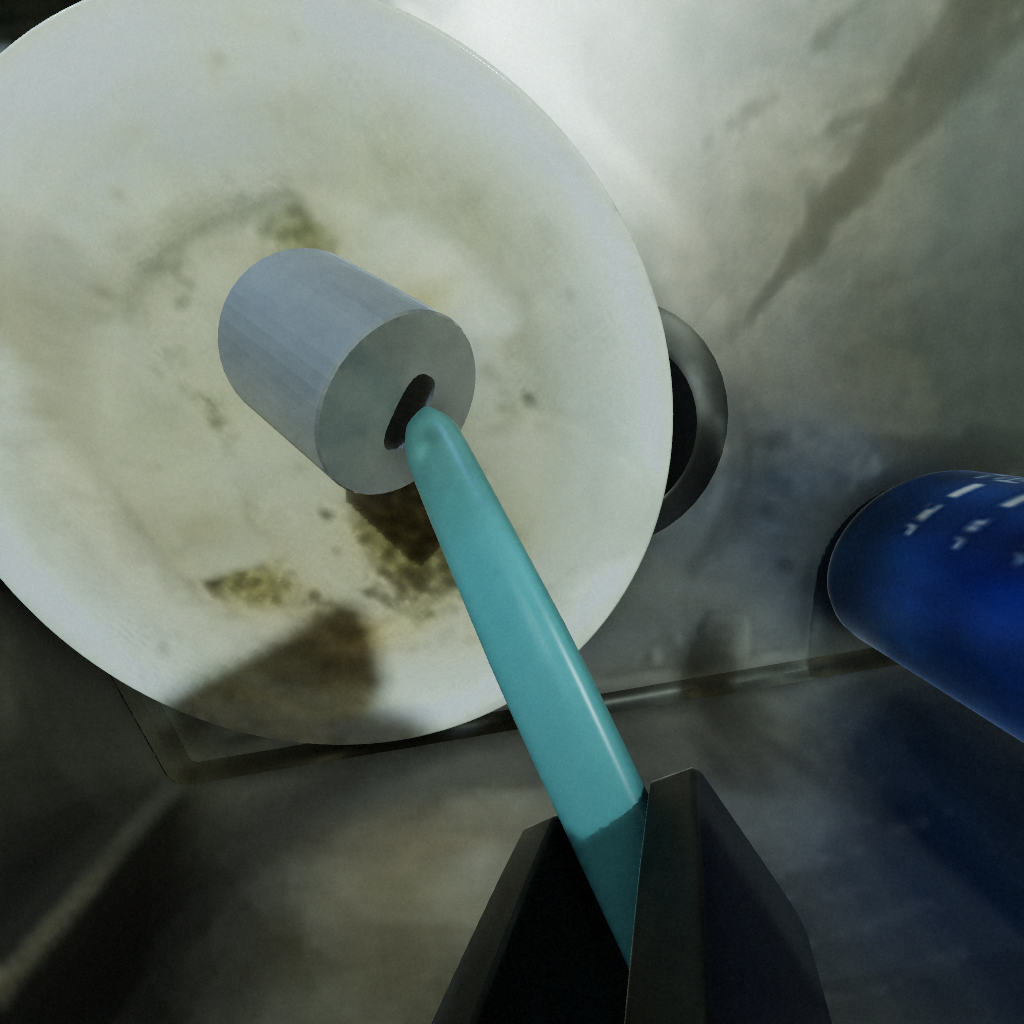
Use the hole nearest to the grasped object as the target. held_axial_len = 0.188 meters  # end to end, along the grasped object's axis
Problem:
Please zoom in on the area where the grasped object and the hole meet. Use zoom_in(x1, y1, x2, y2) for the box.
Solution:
zoom_in(350, 210, 760, 620)
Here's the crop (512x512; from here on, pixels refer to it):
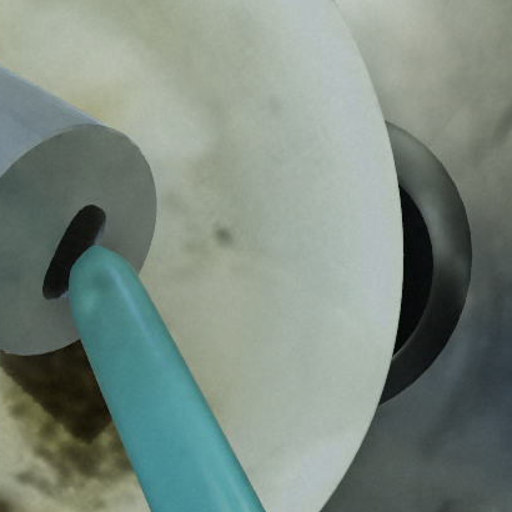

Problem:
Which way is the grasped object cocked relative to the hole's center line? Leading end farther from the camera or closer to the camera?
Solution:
farther

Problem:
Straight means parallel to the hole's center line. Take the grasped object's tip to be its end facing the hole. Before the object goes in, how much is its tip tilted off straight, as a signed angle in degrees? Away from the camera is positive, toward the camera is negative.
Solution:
+9°

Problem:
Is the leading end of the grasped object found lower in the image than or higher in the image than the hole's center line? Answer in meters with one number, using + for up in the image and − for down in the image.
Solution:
0.001

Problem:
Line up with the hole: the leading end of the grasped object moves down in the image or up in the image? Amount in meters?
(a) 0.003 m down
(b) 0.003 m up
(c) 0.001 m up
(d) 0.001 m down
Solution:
d

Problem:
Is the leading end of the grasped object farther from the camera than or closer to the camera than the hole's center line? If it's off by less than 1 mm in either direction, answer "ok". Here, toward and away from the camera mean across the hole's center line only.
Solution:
ok

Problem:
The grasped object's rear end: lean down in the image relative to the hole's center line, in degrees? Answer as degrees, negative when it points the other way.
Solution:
23

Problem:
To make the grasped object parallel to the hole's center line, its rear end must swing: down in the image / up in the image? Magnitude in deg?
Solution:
up, 23°
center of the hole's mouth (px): (74, 255)
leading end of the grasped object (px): (85, 257)
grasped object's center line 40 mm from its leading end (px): (172, 441)
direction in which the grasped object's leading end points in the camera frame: [-0.43, -0.81, 0.40]
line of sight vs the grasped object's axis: 48°
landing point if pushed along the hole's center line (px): (77, 251)
